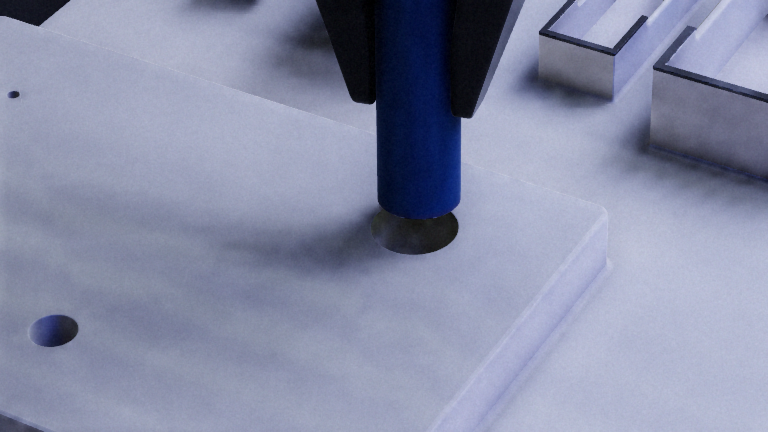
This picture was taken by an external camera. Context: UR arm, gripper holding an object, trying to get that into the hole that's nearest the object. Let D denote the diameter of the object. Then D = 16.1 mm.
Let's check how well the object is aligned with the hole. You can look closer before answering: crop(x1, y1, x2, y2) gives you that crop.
crop(200, 0, 570, 370)
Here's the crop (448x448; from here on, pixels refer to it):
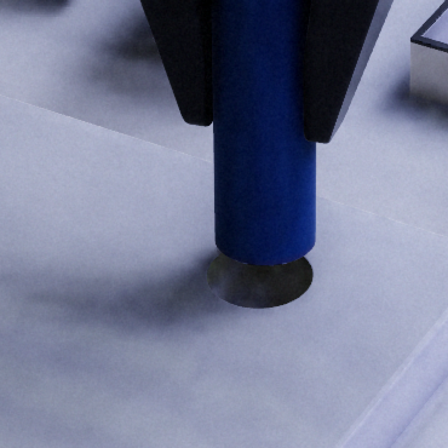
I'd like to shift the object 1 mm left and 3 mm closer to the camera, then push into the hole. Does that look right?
Not yet. Tilt the object's top 6° closer to the camera, pivoting on its bottom. Then make that move, and slide it straight in.
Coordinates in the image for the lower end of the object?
(265, 241)
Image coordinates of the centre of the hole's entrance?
(259, 274)
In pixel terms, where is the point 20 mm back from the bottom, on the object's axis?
(264, 131)
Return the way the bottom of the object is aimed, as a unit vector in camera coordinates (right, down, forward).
[0.01, 0.85, 0.52]
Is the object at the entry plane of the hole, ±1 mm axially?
No
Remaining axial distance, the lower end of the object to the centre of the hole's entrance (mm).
4 mm
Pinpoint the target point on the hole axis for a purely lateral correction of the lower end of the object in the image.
(259, 253)
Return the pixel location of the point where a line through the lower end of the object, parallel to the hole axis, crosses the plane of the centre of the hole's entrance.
(265, 263)
